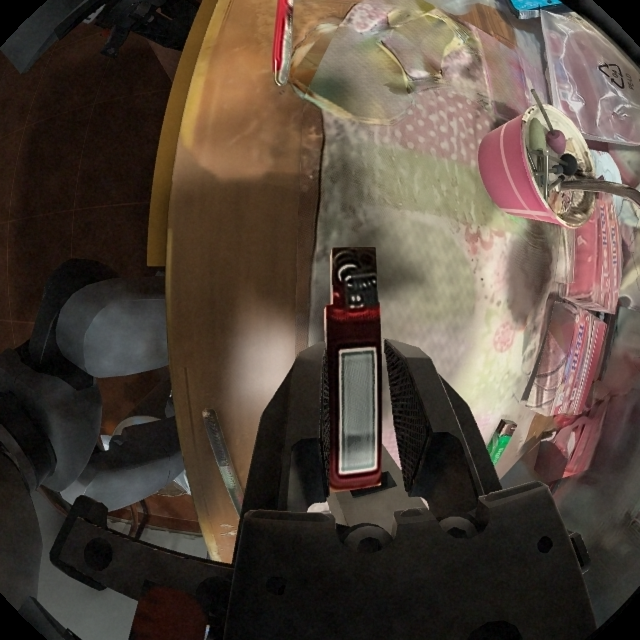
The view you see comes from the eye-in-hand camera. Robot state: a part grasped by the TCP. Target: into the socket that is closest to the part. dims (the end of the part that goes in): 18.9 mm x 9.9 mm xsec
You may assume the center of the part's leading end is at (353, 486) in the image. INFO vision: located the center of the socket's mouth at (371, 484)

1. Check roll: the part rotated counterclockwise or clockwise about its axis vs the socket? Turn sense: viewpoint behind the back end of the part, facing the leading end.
Clockwise
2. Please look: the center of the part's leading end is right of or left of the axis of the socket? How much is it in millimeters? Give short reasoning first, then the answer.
Leading end at (353, 486), socket at (371, 484)
Gap along the axis ≈ 10.9 mm
Pushed straight in, it lands at (353, 504)
Its miss has a component of 17.7 px left
Scale that way ≈ 2.47 px/mm
Offset = 17.7 / 2.47 = 7.2 mm
So: Left, 7.2 mm
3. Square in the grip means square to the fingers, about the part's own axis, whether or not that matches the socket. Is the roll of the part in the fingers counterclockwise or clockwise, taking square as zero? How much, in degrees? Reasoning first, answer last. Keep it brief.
Across its leading end, its midline runs from (328, 488) to (378, 483)
Square in the fingers, that would run from (327, 486) to (378, 484)
So it's rolled about 7° counterclockwise
So: Counterclockwise, 7 degrees
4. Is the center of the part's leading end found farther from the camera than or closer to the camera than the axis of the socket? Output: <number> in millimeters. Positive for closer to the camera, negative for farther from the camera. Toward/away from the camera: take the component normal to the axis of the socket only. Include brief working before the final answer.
Leading end at (353, 486), socket at (371, 484)
Gap along the axis ≈ 10.9 mm
Pushed straight in, it lands at (353, 504)
Its miss has a component of 19.5 px closer to the camera
Scale that way ≈ 1.74 px/mm
Offset = 19.5 / 1.74 = 11.2 mm
So: 11.2
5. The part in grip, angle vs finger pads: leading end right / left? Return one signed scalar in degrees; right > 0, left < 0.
0
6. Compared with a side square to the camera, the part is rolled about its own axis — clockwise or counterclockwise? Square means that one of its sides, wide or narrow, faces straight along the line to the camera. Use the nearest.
Counterclockwise
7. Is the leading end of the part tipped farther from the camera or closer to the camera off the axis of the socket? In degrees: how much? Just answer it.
Closer, 20 degrees
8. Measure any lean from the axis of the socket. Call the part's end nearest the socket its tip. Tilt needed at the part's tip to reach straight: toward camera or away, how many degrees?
Away, 20°
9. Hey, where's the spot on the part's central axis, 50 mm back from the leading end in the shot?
(351, 352)
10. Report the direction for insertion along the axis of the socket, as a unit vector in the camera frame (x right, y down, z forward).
[0.08, 0.97, 0.23]
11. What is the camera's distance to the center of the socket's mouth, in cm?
12.8 cm
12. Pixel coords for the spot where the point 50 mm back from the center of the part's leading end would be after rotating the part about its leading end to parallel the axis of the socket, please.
(348, 363)
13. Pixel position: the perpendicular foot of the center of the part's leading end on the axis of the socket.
(372, 466)
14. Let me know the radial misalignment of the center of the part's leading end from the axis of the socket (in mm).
13.3 mm
